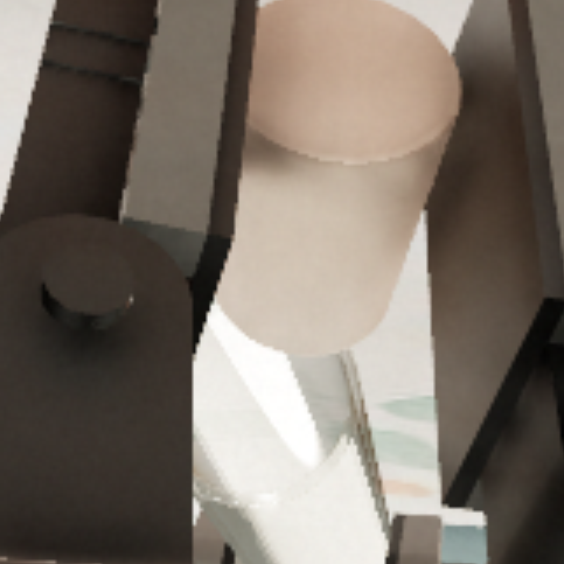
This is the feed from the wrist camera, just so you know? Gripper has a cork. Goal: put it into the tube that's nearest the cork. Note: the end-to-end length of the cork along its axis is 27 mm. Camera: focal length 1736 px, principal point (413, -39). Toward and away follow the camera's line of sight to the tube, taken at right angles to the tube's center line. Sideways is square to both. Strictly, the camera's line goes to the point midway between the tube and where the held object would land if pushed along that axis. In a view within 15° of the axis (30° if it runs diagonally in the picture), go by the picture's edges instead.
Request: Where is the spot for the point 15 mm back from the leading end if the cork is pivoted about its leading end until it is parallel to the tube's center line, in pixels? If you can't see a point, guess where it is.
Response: (286, 230)

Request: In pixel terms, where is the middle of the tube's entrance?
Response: (254, 395)

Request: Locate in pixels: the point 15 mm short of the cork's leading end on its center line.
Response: (322, 172)

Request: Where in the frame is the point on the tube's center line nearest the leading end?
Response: (242, 369)

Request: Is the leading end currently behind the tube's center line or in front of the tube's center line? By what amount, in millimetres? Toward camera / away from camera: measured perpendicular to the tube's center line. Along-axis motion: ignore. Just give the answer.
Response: Behind, 5.2 mm

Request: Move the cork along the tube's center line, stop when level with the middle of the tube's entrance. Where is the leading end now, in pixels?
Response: (310, 314)

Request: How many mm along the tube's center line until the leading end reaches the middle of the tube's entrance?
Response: Can't tell exactly from nearly end-on: probably 0 to 16 mm. A look from the side would settle it.

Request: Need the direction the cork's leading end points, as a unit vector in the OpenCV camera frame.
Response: [-0.16, 0.74, 0.65]

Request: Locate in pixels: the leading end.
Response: (301, 284)

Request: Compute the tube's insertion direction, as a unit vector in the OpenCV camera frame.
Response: [0.03, 0.46, 0.89]

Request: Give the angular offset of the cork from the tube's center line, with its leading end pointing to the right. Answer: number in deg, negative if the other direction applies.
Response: -18

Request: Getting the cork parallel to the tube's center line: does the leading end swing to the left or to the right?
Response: Right

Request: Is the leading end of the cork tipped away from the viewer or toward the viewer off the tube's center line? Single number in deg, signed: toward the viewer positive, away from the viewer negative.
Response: +17

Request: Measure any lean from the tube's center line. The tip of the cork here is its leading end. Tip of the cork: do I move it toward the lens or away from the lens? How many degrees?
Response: Away from the lens, 17°

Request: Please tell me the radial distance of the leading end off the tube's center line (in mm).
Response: 9.0 mm
